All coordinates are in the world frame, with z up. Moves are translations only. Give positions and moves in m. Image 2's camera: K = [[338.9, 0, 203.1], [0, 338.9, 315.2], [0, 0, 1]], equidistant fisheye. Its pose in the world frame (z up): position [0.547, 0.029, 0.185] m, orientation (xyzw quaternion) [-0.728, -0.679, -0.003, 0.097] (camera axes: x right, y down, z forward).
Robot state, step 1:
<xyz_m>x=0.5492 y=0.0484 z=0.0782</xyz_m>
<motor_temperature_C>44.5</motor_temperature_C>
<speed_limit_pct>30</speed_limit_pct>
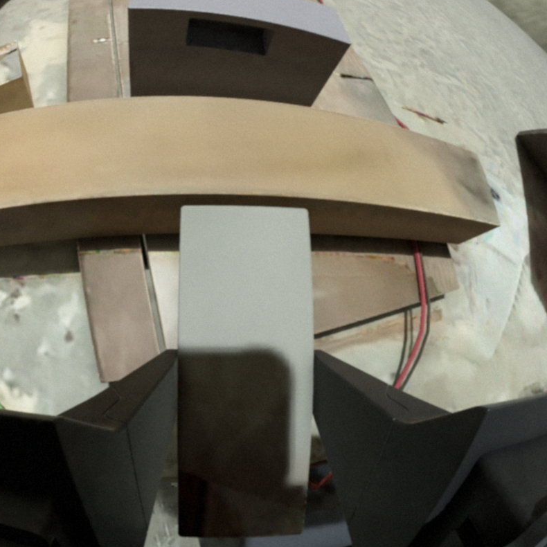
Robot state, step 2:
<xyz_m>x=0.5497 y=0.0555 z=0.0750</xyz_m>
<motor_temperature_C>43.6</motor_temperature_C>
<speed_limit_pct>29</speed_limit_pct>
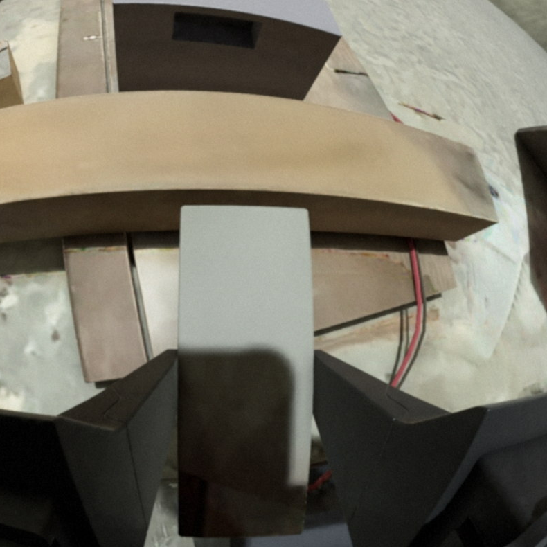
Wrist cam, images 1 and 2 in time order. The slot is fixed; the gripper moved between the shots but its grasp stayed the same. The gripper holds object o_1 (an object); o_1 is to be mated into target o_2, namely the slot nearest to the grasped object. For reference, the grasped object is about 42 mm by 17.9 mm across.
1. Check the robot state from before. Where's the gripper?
x=0.5497 y=0.0555 z=0.0750
